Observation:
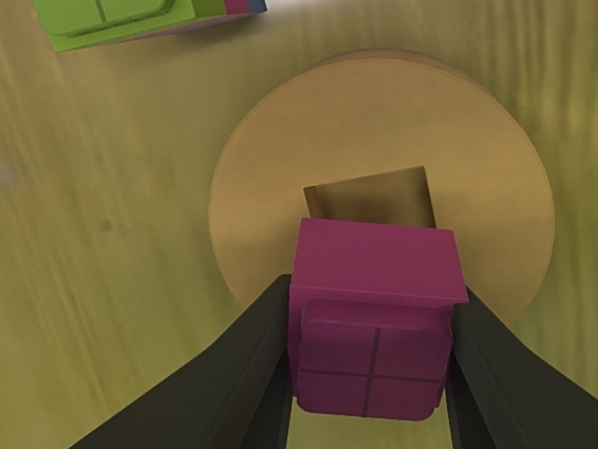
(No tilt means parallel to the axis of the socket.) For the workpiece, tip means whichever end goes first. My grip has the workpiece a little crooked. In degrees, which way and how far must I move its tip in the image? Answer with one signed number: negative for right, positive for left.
-5°
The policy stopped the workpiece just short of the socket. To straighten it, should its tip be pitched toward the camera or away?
Its tip should be pitched away from the camera.
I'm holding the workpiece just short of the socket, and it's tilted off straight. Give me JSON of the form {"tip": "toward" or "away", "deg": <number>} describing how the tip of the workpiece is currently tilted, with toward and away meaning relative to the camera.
{"tip": "toward", "deg": 14}
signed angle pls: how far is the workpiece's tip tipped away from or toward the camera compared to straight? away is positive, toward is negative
-14°
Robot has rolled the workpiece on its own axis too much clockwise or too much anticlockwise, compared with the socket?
clockwise
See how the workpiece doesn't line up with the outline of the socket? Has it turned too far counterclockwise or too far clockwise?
clockwise
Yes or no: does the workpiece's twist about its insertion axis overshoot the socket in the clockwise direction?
Yes
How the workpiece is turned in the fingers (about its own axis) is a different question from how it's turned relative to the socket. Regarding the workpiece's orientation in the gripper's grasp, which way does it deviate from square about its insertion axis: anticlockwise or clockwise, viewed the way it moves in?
Clockwise
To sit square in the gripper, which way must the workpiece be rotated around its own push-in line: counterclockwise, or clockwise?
It must be rotated counterclockwise, by 6 degrees.
